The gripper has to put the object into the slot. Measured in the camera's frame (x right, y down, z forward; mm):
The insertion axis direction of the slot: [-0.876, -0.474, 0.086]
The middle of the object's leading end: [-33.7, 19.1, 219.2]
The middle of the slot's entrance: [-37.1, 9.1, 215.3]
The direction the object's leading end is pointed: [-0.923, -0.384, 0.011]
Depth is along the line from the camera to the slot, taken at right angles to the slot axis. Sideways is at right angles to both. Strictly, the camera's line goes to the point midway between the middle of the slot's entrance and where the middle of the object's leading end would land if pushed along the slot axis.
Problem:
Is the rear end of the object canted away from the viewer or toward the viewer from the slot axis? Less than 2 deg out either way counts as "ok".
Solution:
Away

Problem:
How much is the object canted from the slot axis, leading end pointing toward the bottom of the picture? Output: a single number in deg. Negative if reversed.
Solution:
6

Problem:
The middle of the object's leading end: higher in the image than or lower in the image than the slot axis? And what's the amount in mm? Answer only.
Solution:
Lower, 6.5 mm

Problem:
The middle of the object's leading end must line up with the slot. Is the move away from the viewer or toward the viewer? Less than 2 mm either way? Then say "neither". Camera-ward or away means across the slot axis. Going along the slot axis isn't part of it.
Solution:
Toward
